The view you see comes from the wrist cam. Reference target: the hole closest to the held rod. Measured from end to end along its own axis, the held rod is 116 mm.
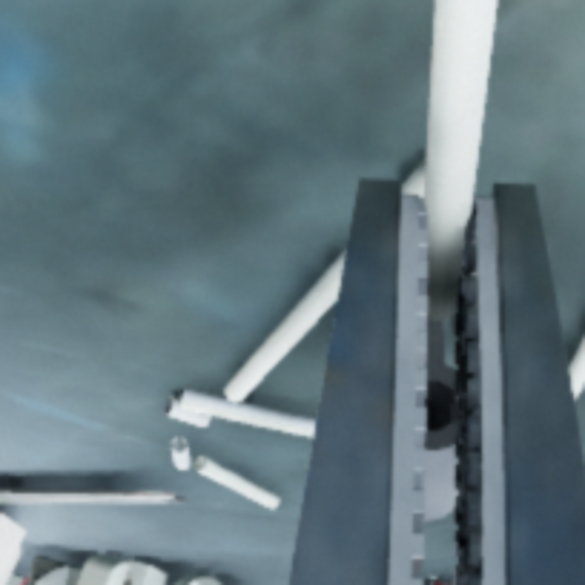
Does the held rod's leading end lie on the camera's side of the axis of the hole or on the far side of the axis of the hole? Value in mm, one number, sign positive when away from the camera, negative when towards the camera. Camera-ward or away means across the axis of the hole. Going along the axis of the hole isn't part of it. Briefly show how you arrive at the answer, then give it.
Leading end at (437, 303), hole at (429, 405)
Gap along the axis ≈ 39.2 mm
Pushed straight in, it lands at (429, 424)
Its miss has a component of 18.8 px towards the camera
Scale that way ≈ 5.26 px/mm
Offset = 18.8 / 5.26 = 3.6 mm
Final answer: -3.6
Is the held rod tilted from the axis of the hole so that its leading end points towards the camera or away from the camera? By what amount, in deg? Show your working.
Leading end at (437, 303)
30 mm back along its center line: (453, 146)
If it were straight, that would be at (446, 148)
The difference has a component of 2.3 px away from the camera
At about 7.21 px/mm, that's 2.3 / 7.21 = 0.3 mm
Its tail end leans asin(0.3 / 30) = 1° that way, so its leading end points towards the camera
Final answer: towards, 1°
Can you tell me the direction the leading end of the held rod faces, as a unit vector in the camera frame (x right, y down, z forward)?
[-0.01, 0.62, 0.78]
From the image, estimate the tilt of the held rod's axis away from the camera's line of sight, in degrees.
32°
